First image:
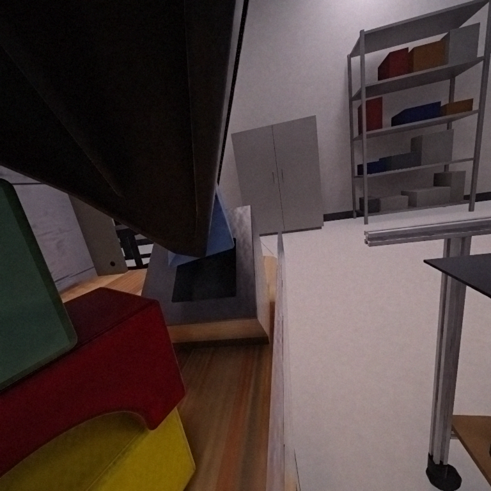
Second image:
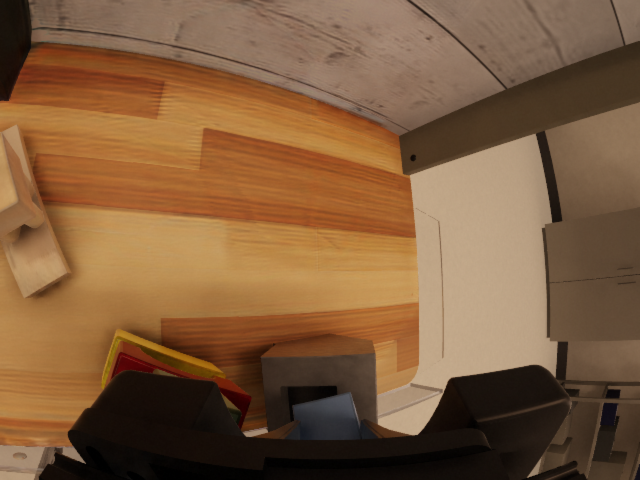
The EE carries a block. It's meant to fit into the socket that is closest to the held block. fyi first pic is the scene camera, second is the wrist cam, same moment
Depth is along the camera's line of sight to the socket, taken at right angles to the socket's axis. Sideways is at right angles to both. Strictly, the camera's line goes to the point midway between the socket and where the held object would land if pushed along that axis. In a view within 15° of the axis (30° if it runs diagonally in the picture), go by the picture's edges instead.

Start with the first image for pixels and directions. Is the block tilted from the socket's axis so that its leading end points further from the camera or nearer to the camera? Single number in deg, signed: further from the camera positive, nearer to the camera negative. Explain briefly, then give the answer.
Leading end at (199, 232)
10 mm back along its center line: (190, 217)
If it were straight, that would be at (189, 218)
The difference has a component of 0.7 px further from the camera
At about 1.69 px/mm, that's 0.7 / 1.69 = 0.4 mm
Its tail end leans asin(0.4 / 10) = 2° that way, so its leading end points nearer to the camera
Answer: -2

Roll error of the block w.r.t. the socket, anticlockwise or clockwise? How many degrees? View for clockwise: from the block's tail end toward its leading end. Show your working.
Across its leading end, its midline runs from (169, 241) to (229, 223)
Matched to the socket, that would run from (169, 236) to (229, 228)
So it's rolled about 12° anticlockwise
Answer: 12° anticlockwise

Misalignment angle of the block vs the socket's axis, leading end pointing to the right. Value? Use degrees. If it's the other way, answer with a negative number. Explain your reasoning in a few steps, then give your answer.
Leading end at (199, 232)
10 mm back along its center line: (190, 217)
If it were straight, that would be at (189, 218)
The difference has a component of 1.0 px to the right
At about 2.45 px/mm, that's 1.0 / 2.45 = 0.4 mm
Its tail end leans asin(0.4 / 10) = 2° that way, so its leading end points to the left
Answer: -2

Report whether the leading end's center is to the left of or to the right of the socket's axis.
right

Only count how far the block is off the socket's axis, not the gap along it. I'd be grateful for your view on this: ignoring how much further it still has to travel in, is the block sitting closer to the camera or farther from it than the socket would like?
farther
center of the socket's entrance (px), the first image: (205, 268)
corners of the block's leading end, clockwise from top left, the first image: (168, 219), (223, 202), (235, 248), (169, 268)
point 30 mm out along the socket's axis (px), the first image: (175, 230)
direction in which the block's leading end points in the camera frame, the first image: [0.19, 0.58, 0.79]
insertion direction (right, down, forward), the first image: [0.20, 0.54, 0.82]
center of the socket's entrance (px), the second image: (310, 411)
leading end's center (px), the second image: (328, 422)
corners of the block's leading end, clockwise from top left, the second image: (292, 404), (350, 391), (364, 438), (308, 451)
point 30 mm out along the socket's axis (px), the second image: (300, 435)
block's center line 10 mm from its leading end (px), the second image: (328, 431)
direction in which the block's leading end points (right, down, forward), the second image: [0.05, 0.11, 0.99]
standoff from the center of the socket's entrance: 13.2 mm
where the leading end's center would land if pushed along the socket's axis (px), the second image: (330, 412)
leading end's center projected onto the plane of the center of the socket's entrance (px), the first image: (209, 248)
